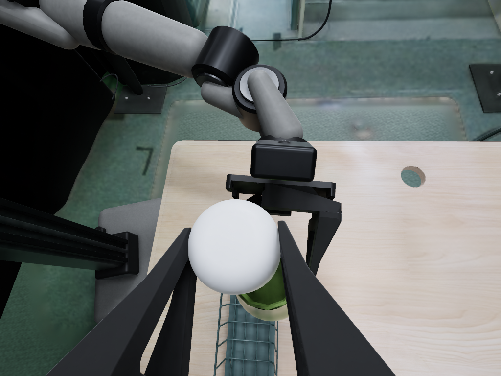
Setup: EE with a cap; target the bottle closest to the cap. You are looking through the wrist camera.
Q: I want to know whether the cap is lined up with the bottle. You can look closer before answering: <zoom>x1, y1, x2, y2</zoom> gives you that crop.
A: <zoom>140, 170, 340, 370</zoom>
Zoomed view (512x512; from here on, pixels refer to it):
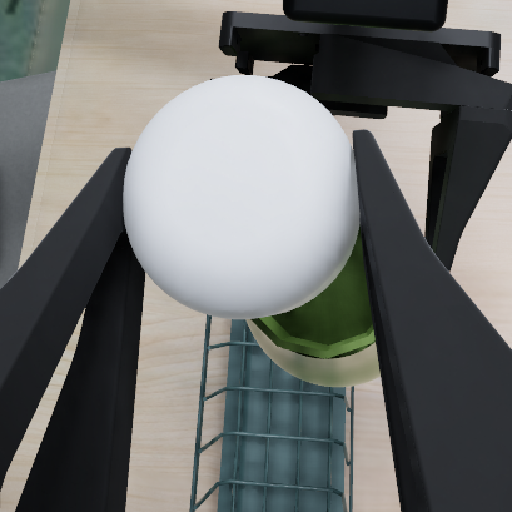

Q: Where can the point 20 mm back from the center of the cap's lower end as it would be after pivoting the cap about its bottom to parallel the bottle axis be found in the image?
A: [241, 188]

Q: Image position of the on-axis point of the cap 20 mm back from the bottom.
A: [241, 190]

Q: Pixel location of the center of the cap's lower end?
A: [256, 204]

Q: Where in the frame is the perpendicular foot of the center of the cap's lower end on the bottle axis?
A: [318, 257]

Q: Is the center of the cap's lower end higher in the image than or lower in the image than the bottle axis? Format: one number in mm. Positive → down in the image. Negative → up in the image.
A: -11

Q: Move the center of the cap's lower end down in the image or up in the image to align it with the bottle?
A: Down

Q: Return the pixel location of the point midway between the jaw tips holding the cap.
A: [245, 156]

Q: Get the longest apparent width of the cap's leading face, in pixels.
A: 214

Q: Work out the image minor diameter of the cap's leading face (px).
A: 205

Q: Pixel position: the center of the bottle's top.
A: [319, 259]

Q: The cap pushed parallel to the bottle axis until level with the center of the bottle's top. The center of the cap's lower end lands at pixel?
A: [259, 207]

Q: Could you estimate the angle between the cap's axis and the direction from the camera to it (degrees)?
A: 11

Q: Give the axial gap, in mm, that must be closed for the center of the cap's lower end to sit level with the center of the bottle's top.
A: Can't tell exactly when looking along the axis: roughly 0 to 11 mm. A side view would settle it.

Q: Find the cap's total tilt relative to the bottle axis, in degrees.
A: 1
